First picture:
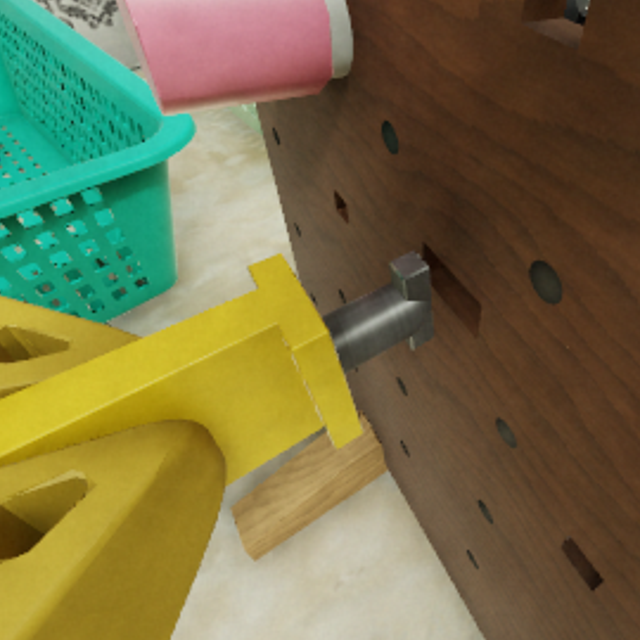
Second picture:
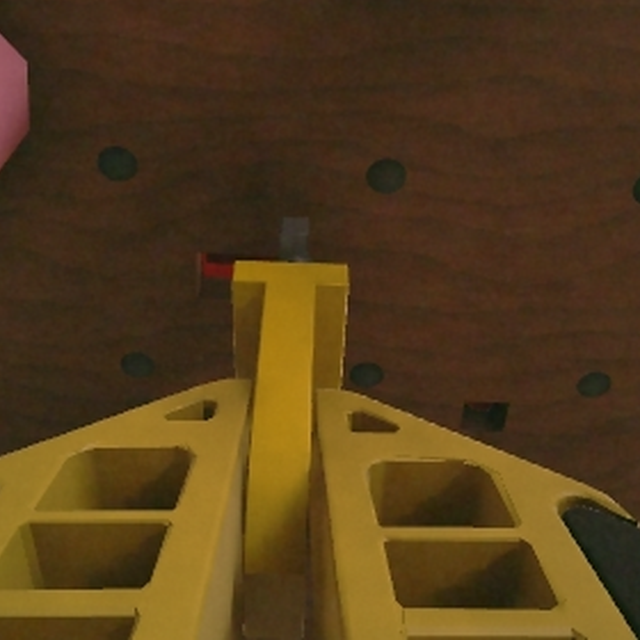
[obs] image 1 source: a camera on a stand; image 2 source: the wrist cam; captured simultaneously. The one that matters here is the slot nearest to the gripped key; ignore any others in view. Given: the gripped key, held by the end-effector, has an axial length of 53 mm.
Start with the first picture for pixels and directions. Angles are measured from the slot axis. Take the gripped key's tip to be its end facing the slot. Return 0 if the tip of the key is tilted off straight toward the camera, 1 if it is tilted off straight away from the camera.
0

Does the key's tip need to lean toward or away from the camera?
It needs to lean away from the camera.

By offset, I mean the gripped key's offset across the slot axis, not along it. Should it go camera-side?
No.

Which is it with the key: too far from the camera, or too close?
Too close to the camera, 12.5 mm.

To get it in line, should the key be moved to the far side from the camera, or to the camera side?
To the far side from the camera, 12.5 mm.

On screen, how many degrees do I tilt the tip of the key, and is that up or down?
2°, down

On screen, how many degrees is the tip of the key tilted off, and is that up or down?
2°, up

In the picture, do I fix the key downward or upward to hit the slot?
Fix it downward in the picture.

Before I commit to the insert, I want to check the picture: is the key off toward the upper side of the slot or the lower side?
It's off toward the upper side in the picture.

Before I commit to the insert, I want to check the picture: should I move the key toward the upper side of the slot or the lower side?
Move it toward the lower side in the picture.
